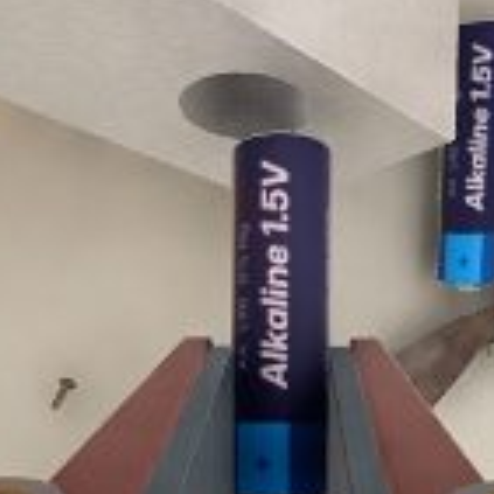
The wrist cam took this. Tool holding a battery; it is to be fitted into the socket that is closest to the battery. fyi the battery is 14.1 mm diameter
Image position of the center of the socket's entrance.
(245, 109)

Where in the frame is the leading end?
(281, 150)

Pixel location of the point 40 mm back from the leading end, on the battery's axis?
(280, 436)

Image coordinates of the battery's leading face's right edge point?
(331, 151)

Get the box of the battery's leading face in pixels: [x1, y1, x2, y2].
[231, 130, 331, 168]

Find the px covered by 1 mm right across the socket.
7.1

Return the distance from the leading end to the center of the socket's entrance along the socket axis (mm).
5.7 mm

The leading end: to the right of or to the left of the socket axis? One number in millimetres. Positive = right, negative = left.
5.2

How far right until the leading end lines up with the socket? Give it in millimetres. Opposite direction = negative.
-5.2

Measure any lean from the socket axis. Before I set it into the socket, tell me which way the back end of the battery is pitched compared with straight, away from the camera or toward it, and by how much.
Away from the camera by 4°

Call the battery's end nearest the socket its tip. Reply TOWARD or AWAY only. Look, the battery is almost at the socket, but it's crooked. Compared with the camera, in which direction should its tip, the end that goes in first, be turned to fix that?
AWAY

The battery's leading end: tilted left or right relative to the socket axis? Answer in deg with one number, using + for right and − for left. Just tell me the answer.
-1
